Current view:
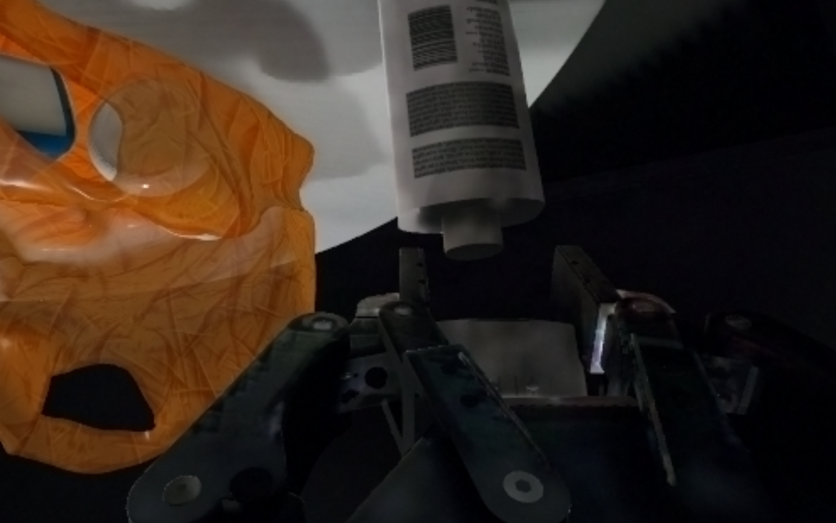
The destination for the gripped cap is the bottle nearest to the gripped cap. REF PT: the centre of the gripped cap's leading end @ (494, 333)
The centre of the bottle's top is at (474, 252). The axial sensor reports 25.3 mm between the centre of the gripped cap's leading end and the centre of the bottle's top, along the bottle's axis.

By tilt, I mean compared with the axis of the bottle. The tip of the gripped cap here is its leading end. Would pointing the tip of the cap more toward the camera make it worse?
No
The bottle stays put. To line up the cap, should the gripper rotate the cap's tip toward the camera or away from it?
Rotate the tip 9° toward the camera.
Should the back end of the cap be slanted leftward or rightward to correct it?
It should be slanted rightward.
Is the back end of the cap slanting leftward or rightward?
It slants leftward.
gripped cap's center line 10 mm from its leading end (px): (496, 367)
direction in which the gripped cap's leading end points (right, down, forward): [0.02, -0.91, 0.42]
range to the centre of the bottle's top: 16.7 cm
